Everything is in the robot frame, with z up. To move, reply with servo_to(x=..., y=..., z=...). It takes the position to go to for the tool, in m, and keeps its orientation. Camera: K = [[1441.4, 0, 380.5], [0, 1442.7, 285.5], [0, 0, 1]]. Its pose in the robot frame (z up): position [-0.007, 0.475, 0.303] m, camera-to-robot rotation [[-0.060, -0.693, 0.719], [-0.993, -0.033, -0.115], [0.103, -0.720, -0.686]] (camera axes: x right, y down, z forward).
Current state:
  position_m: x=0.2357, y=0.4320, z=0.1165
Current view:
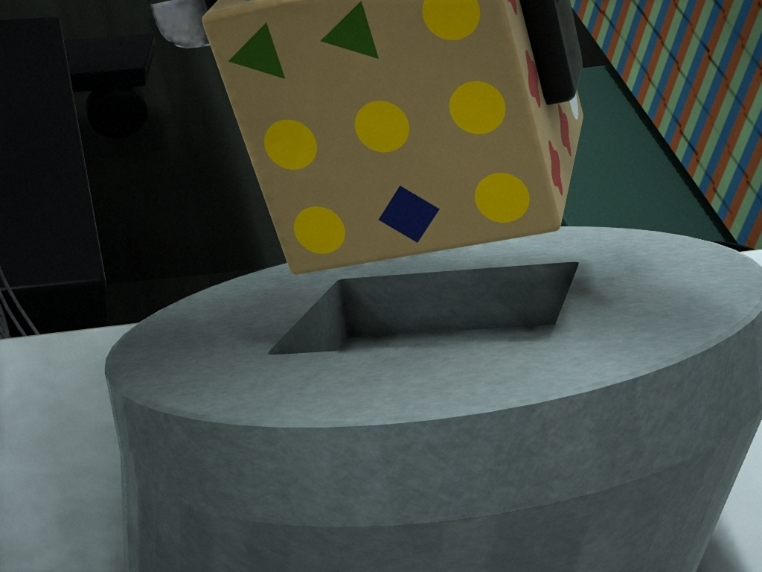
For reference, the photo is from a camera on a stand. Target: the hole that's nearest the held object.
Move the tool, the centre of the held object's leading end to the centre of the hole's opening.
servo_to(x=0.2271, y=0.4322, z=0.0910)
